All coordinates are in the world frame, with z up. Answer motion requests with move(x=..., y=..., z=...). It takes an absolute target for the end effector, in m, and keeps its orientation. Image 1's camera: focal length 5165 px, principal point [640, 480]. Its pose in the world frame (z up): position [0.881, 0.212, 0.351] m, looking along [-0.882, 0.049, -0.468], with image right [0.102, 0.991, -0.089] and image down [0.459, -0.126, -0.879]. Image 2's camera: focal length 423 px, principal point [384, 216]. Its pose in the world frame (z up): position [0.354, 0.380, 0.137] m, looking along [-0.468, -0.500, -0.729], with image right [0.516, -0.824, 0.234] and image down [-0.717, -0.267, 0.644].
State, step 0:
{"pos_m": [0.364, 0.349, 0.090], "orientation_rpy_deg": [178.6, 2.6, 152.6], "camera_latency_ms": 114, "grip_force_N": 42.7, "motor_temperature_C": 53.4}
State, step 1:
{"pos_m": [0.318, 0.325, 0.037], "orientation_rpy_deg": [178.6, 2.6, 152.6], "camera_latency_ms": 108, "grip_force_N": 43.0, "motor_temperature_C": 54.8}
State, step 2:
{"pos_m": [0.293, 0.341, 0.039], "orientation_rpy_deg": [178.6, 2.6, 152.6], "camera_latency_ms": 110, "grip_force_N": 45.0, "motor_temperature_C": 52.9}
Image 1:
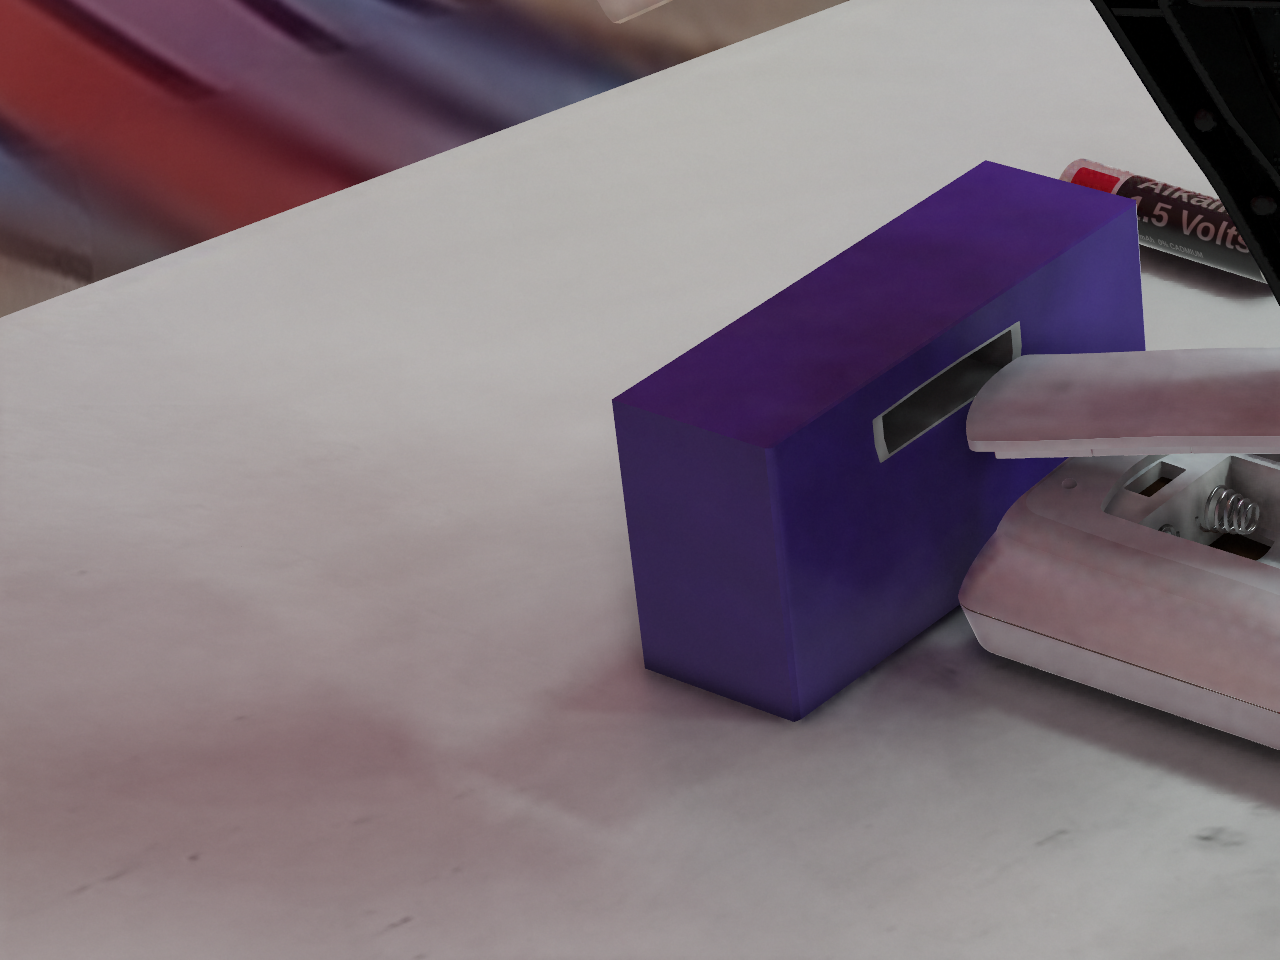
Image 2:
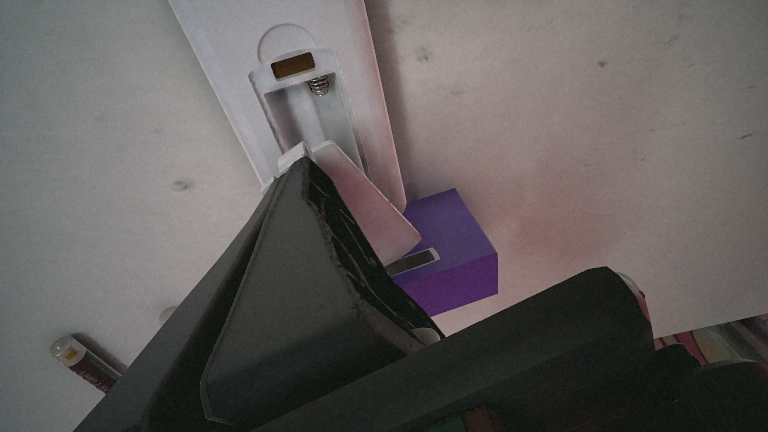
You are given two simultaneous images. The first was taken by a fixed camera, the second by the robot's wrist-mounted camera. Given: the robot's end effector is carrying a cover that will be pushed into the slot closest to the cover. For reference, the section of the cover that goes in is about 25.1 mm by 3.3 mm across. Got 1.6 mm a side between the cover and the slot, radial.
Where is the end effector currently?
[0.293, 0.341, 0.039]
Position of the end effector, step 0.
[0.364, 0.349, 0.090]
